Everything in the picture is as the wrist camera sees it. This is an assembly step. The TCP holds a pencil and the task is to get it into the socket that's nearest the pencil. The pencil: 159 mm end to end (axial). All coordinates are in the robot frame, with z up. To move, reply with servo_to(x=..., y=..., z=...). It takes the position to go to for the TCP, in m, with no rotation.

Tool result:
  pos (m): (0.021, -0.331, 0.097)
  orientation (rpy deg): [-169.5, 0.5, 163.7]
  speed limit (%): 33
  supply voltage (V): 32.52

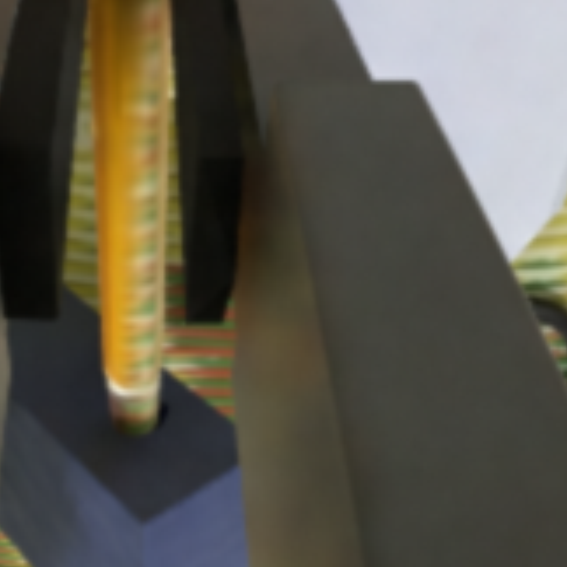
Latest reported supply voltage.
32.52 V
